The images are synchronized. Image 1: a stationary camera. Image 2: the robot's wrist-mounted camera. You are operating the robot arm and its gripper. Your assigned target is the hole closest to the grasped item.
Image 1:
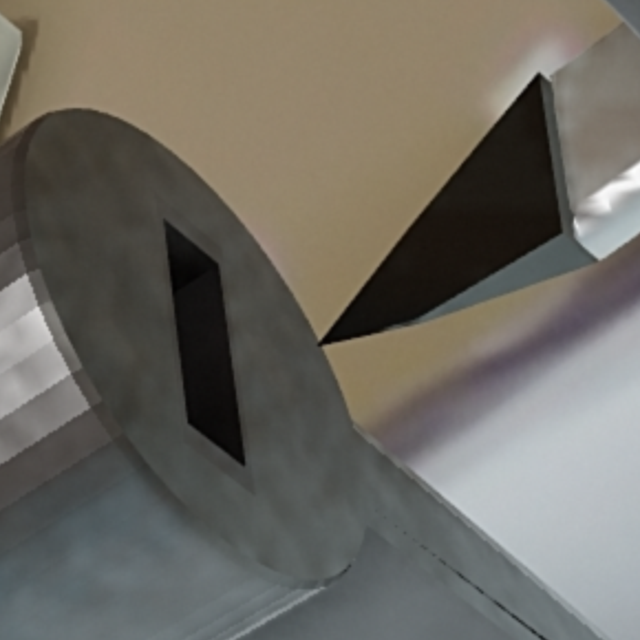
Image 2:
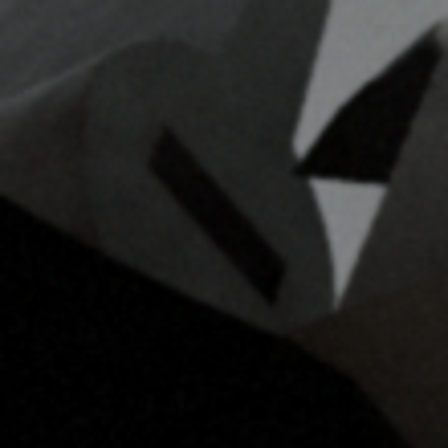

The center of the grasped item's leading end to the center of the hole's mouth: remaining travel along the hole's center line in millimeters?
5 mm
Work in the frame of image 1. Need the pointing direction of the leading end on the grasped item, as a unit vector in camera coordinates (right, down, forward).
[-0.72, 0.51, 0.47]
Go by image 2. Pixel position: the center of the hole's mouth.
(219, 217)
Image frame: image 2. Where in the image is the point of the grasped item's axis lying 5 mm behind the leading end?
(344, 155)
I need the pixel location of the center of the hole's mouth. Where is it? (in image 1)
(203, 340)
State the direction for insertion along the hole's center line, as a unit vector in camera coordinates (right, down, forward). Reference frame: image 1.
[-0.78, 0.47, 0.41]
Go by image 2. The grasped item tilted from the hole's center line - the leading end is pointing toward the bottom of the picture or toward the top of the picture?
up
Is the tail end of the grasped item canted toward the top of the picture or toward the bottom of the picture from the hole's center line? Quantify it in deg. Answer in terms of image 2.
3° down
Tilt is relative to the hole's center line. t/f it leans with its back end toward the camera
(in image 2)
true
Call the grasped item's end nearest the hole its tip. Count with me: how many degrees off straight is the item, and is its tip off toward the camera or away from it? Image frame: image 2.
4 degrees, away from the camera.
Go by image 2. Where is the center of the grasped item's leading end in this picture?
(289, 175)
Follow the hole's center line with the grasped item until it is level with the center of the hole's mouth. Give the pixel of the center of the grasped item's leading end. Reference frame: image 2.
(240, 198)
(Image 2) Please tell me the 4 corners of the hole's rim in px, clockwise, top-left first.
(164, 124), (286, 264), (273, 309), (147, 166)
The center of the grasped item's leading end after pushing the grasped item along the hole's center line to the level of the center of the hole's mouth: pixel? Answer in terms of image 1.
(247, 389)
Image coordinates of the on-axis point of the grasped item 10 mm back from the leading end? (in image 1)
(460, 241)
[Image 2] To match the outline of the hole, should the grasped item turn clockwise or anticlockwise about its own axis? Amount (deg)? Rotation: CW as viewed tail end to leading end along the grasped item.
6° anticlockwise
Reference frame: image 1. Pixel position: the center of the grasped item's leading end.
(315, 347)
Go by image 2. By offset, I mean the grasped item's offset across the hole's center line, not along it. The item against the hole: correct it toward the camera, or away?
toward the camera
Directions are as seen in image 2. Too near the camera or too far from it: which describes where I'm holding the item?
Too far from it.
